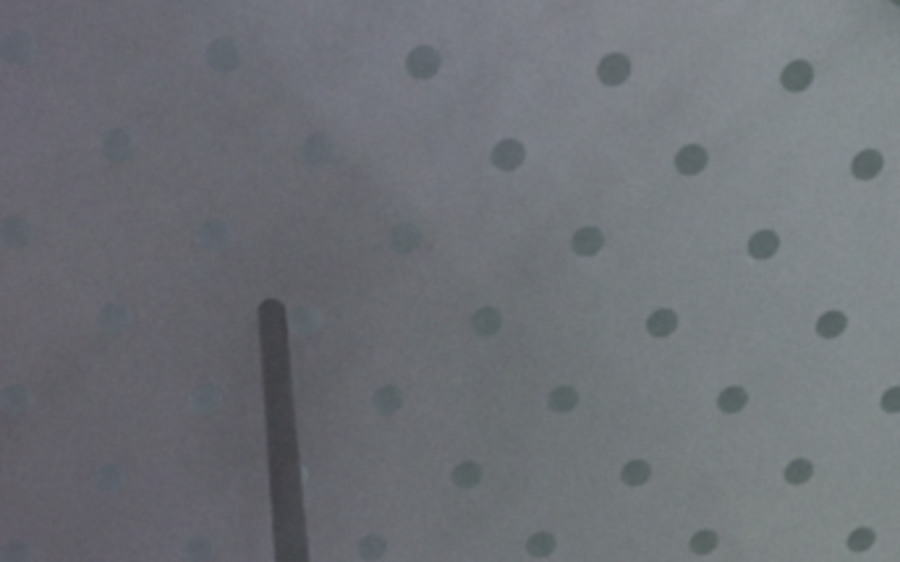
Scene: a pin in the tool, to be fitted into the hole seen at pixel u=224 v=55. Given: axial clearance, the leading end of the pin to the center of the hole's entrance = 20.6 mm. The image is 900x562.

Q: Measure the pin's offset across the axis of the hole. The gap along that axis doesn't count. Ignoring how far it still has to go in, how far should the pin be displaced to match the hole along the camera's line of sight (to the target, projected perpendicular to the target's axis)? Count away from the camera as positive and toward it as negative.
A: -8.6 mm
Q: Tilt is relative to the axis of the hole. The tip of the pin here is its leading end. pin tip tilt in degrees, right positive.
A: 5
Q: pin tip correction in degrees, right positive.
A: -5
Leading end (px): (271, 306)
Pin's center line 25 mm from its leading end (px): (291, 553)
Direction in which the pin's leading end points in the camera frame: [-0.09, -0.45, 0.89]
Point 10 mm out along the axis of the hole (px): (239, 109)
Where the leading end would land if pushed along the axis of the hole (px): (236, 169)
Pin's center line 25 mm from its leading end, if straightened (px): (332, 547)
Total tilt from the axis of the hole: 5 degrees
